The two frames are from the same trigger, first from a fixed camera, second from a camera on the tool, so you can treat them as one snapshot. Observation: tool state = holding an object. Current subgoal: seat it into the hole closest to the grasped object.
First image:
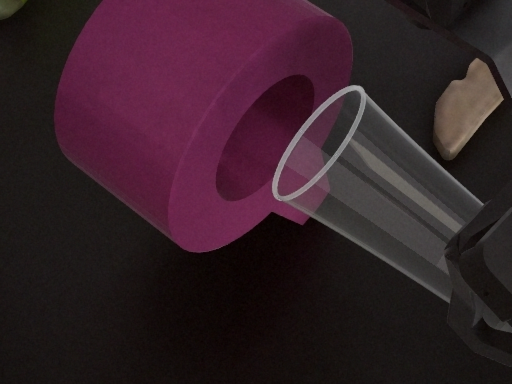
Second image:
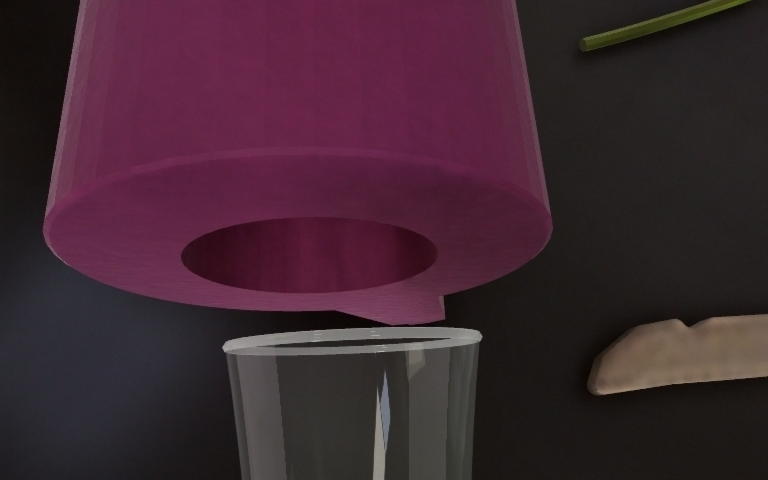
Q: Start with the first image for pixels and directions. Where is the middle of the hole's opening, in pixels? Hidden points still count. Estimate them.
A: (266, 139)
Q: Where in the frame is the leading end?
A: (318, 142)
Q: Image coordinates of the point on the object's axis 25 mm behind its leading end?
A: (374, 185)
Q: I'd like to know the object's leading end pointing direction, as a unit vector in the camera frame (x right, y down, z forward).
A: [-0.74, -0.59, 0.33]
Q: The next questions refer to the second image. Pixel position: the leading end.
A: (354, 339)
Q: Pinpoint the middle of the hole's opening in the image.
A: (313, 263)
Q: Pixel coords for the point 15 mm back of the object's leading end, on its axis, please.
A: (356, 422)
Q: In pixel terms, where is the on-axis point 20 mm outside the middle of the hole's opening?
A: (314, 361)
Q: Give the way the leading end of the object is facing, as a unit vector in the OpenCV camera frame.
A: [-0.05, -0.97, 0.24]
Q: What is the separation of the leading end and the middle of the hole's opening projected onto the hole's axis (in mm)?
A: 16.7
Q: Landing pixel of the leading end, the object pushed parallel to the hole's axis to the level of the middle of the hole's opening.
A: (351, 255)
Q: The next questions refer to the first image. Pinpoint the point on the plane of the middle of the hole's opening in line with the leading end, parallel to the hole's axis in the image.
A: (281, 117)
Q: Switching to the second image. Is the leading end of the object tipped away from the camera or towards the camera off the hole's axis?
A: towards
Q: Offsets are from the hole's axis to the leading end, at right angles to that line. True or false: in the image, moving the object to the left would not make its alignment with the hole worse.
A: True
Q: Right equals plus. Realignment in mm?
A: -7.7 mm
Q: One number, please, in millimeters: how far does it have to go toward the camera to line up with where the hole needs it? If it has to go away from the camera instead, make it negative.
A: -4.8 mm
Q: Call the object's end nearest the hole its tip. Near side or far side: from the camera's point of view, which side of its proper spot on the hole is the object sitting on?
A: Near side
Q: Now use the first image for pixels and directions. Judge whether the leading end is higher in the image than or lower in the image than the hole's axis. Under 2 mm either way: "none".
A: higher
